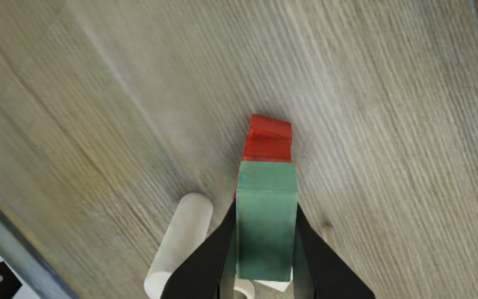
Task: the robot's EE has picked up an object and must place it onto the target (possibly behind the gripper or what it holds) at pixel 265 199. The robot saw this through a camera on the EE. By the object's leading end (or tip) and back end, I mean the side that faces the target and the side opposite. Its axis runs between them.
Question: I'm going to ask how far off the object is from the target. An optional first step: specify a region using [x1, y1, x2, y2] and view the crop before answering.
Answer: [160, 99, 360, 299]
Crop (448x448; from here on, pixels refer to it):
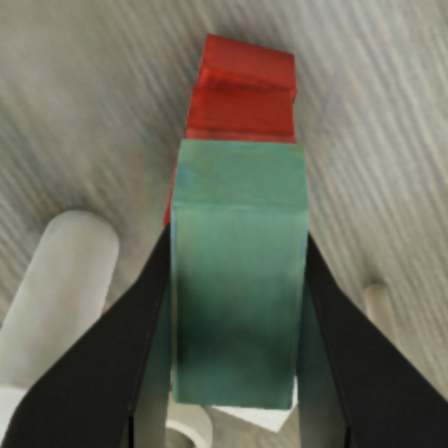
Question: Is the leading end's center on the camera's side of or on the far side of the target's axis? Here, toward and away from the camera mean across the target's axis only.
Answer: camera's side
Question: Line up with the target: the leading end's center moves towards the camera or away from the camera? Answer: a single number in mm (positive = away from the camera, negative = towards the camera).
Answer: 5.8
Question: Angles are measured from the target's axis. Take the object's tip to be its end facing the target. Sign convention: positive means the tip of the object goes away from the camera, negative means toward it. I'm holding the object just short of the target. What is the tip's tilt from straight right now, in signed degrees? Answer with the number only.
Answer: -3
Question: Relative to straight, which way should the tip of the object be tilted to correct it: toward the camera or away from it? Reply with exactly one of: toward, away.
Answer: away
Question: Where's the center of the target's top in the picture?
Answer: (235, 225)
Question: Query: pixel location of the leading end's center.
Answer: (238, 240)
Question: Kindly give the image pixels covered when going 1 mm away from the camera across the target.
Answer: 3.0
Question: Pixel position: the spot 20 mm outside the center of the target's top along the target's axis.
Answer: (233, 267)
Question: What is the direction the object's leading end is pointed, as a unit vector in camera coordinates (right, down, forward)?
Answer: [0.09, -0.47, 0.88]
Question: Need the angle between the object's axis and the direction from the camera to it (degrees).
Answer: 37
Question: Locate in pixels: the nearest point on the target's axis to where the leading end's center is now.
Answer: (233, 258)
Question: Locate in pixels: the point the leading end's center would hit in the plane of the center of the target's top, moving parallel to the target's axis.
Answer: (240, 208)
